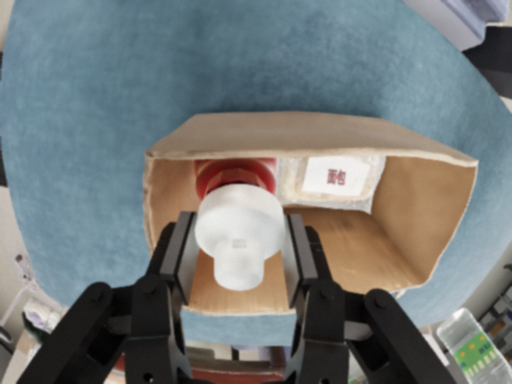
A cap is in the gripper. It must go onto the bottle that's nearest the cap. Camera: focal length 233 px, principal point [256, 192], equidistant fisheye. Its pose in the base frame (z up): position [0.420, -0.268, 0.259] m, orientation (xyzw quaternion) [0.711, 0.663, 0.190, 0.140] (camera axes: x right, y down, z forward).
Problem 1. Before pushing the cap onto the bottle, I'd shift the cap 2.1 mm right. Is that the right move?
No. That move goes the wrong way. Tilt the cap's tail end 4° right and 14° closer to the camera, pivoting on its leading end. Shift the cap 2.1 mm left. Then push it straight on.
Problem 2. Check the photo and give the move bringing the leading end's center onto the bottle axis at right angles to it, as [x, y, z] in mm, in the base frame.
[-0.3, -2.1, 0.0]
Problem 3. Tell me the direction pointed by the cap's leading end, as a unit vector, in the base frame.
[-0.23, 0.08, -0.97]
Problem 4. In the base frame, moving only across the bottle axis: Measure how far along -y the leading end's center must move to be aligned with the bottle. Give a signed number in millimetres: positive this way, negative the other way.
2.1
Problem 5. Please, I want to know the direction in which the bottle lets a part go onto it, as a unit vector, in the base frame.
[0.00, 0.00, -1.00]
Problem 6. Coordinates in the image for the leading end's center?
[240, 216]
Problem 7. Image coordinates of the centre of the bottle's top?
[236, 209]
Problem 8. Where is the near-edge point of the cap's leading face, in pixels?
[239, 183]
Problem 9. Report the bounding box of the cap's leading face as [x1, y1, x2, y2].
[199, 183, 282, 241]
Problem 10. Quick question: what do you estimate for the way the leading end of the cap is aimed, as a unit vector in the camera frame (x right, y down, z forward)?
[-0.02, -0.65, 0.76]
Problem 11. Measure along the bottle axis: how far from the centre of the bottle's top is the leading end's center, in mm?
6.3 mm
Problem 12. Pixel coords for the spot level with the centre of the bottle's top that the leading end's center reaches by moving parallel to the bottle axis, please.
[240, 209]
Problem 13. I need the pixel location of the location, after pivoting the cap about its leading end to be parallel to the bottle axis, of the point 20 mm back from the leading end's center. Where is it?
[242, 241]
